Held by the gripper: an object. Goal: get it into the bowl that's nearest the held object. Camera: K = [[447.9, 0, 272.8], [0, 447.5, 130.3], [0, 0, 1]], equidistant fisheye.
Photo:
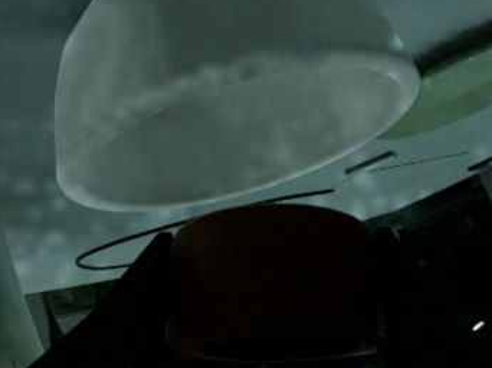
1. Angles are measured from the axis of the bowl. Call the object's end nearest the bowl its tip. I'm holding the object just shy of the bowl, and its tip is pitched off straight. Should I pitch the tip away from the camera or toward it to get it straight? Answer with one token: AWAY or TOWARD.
TOWARD
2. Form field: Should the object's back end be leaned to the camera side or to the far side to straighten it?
The back end should be leaned 18° to the far side.
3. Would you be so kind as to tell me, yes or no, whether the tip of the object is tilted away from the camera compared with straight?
Yes
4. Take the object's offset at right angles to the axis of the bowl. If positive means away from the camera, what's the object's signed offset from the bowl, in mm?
-4 mm
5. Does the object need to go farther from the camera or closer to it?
Farther from the camera, by 4 mm.
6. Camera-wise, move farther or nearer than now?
Farther
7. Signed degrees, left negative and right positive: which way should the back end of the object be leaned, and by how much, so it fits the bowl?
+15°
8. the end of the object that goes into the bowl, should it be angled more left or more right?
left
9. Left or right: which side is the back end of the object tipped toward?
Left
